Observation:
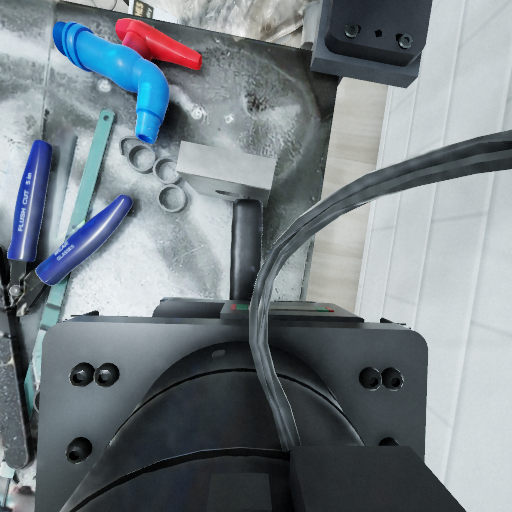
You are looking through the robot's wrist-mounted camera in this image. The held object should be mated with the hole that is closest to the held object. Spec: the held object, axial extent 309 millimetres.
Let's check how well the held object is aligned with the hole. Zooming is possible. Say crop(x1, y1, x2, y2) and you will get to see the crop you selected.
crop(190, 140, 330, 280)
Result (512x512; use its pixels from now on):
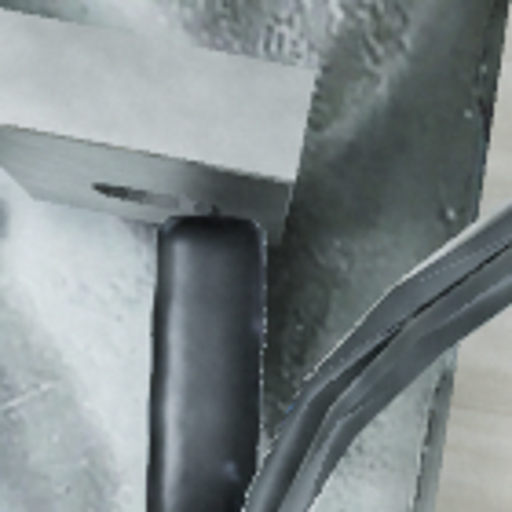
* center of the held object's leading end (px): [211, 216]
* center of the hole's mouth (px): [156, 200]
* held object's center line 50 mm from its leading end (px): [202, 489]
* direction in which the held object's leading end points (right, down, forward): [0.04, -1.00, -0.03]
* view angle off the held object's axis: 77°
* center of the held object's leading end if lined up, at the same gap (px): [153, 217]
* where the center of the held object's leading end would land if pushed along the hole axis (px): [215, 197]

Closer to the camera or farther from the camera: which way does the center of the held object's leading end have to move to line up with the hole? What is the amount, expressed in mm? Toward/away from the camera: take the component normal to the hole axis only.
Unclear from this view: somewhere between 10 mm farther and 23 mm farther. A closer look or another angle would help.

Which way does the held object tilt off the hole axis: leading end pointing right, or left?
left

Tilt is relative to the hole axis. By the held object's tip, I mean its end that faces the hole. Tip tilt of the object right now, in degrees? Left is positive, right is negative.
+9°
